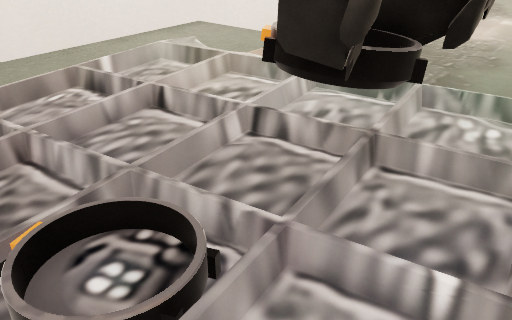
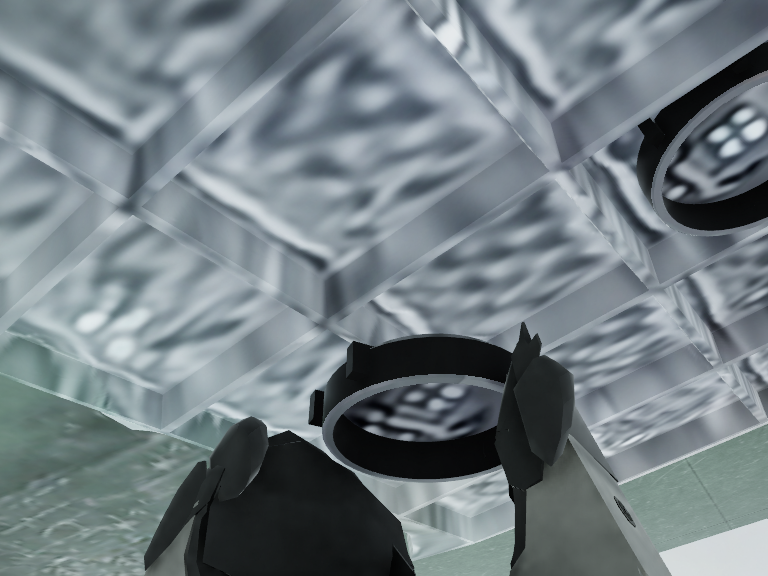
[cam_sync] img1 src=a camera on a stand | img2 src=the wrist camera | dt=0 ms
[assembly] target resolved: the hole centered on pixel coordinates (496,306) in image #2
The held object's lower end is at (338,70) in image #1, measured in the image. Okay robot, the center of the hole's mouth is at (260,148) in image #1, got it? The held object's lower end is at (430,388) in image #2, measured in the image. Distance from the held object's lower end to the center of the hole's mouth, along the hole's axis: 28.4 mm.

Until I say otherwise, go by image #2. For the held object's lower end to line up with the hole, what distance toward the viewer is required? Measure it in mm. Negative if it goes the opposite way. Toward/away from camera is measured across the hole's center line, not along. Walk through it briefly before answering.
Image #2: leading end at (430,388), hole at (496,306)
Image #1: leading end at (338,70), hole at (260,148)
Let g be the gap along the axis, d the offset away from image #2's camera, and s the offset to the right in image #2
s ≈ -20.7 mm
In image #2 it looks 12.9 mm out along the axis: 0.8 g + 0.6 d + 0.04 s = 12.9
In image #1 it looks 25.5 mm across the axis (right is positive): -0.54 d - 0.84 s = 25.5
Solving: g = 28.4 mm, d = -15.0 mm
Final answer: -15.0
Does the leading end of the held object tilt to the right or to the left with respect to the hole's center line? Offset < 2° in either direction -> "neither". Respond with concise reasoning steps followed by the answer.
Leading end at (430,388)
10 mm back along its center line: (432,428)
If it were straight, that would be at (438,427)
The difference has a component of 6.1 px to the left
At about 4.67 px/mm, that's 6.1 / 4.67 = 1.3 mm
Its rear end leans asin(1.3 / 10) = 7° that way, so its leading end points to the right
Final answer: Right
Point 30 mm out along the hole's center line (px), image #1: (259,65)
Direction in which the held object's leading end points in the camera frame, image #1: [-0.11, 0.90, 0.41]
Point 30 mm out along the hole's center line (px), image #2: (528,402)
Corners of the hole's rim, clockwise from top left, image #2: (334,323), (556,178), (649,289), (454,395)
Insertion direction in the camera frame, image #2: [-0.14, -0.74, 0.66]
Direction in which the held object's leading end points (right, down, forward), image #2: [-0.01, -0.76, 0.65]
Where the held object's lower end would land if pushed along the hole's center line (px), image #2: (409,293)
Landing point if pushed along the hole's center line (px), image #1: (332,149)
